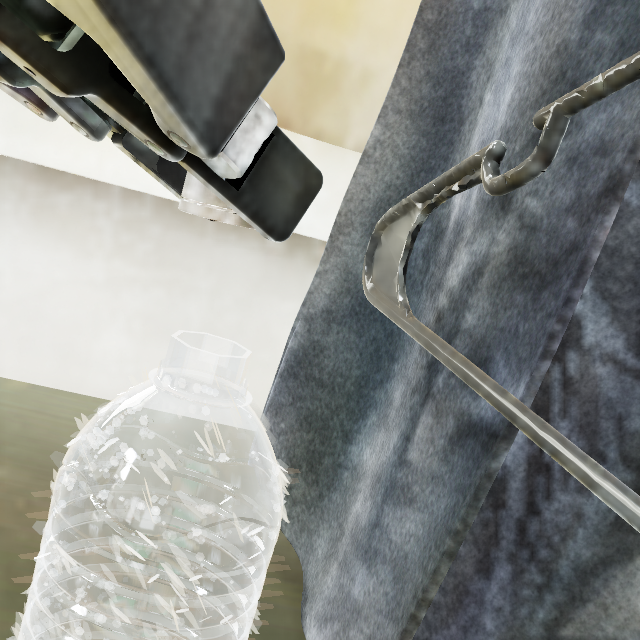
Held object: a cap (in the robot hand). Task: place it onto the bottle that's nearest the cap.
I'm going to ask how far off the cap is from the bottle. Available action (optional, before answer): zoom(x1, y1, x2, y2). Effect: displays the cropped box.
zoom(90, 190, 310, 410)
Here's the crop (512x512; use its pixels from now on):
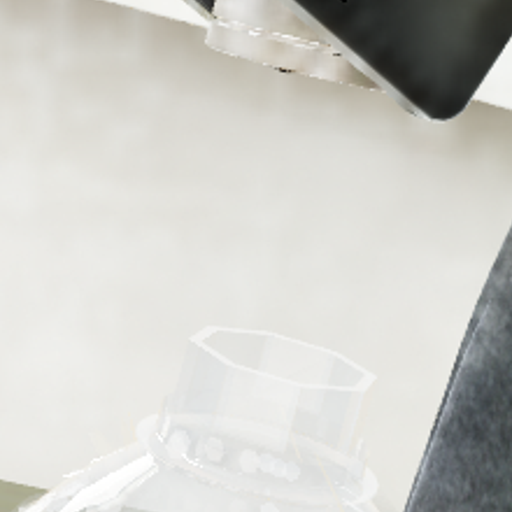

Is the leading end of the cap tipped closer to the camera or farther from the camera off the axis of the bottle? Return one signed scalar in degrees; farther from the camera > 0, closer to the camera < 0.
-2.7

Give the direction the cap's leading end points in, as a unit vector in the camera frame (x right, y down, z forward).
[-0.23, 0.96, 0.14]

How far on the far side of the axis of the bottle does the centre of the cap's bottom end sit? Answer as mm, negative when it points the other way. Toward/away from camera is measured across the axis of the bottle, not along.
-3

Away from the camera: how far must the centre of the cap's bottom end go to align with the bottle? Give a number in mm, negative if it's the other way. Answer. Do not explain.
+3

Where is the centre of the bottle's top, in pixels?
(284,358)

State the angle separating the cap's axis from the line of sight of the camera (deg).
87.0

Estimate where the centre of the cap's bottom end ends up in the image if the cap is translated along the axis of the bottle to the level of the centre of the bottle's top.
(253,355)

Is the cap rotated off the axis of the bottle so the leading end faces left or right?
Right

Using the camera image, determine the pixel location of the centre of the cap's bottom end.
(328,73)

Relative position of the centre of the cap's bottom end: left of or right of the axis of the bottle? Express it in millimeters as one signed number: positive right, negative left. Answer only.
-4

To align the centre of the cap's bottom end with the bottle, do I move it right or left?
Right

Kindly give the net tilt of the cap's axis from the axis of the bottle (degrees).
3.5
